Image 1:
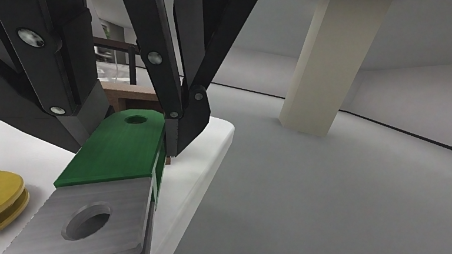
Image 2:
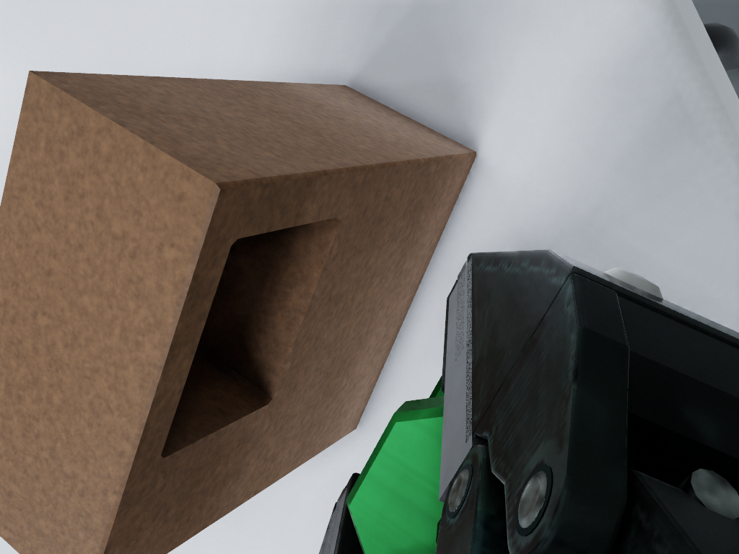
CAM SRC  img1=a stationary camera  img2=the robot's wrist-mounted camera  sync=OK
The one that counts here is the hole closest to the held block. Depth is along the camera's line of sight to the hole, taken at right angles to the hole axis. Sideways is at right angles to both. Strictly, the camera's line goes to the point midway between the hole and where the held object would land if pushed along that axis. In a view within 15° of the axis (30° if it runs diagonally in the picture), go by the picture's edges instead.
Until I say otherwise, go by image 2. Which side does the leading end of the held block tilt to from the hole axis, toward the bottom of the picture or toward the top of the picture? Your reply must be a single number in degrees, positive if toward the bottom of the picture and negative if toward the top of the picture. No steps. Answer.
-1.2
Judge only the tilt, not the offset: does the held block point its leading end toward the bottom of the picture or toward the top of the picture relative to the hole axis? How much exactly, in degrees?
up, 1.2 degrees
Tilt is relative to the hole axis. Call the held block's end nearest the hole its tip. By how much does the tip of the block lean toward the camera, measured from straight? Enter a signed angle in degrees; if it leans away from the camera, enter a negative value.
6.9°
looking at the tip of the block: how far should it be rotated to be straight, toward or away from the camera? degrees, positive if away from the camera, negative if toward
+6.9°
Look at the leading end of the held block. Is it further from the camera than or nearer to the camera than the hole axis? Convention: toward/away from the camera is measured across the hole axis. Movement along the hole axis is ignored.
nearer
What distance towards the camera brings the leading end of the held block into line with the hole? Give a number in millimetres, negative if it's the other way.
-1.7
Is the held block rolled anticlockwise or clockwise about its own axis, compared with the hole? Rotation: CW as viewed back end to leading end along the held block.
anticlockwise
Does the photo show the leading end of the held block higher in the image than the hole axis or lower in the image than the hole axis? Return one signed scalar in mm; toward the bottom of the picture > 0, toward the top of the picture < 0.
-2.1
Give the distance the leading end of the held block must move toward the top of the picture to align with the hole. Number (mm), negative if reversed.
-2.1
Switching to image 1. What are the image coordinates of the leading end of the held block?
(144, 124)
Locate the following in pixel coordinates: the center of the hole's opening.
(143, 114)
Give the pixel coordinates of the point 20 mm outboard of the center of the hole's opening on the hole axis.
(140, 122)
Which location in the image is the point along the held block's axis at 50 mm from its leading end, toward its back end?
(121, 180)
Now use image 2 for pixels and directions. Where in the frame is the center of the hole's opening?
(255, 333)
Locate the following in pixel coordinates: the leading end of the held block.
(408, 416)
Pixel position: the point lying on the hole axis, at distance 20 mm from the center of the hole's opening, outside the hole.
(373, 413)
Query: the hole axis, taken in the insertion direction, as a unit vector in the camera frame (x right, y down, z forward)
[-0.80, -0.48, 0.35]
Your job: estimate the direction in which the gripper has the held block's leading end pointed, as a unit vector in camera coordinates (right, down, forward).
[-0.81, -0.53, 0.24]
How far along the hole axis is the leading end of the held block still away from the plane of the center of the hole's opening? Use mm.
24.5 mm
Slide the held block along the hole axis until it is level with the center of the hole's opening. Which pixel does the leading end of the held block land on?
(259, 317)
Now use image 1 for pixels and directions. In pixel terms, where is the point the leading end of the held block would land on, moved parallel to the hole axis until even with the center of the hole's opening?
(146, 113)
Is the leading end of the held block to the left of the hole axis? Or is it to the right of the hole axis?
right
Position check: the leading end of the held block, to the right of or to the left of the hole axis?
right
